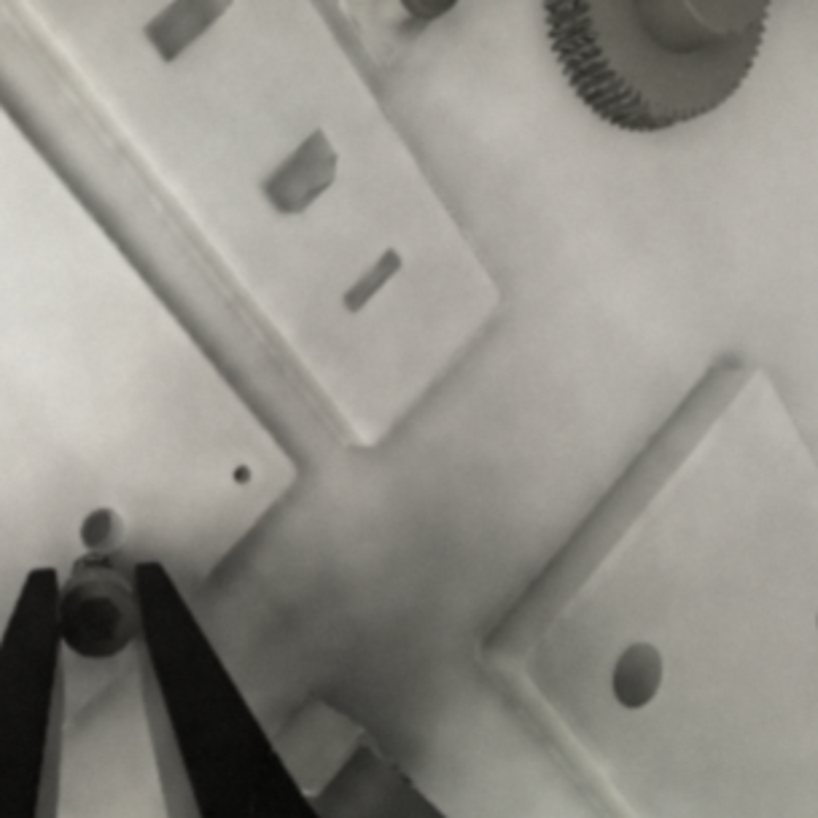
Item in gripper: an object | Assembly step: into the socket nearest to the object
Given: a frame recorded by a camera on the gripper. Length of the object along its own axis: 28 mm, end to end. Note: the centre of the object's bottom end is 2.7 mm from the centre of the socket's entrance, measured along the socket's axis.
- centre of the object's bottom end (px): (92, 572)
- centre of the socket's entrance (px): (103, 531)
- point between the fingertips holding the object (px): (87, 582)
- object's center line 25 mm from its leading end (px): (97, 612)
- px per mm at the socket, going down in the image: 5.0
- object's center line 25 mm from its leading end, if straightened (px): (136, 606)
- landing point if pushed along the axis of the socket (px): (88, 569)
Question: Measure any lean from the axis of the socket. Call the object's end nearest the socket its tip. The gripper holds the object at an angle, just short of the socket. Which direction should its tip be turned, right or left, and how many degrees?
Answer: Left, 15 degrees
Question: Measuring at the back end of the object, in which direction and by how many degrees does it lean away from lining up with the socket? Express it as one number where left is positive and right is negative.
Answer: +15°
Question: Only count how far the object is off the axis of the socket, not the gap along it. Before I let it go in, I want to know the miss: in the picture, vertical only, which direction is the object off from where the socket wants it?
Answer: Down
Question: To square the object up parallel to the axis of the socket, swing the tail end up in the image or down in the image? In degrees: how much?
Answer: up, 2 degrees
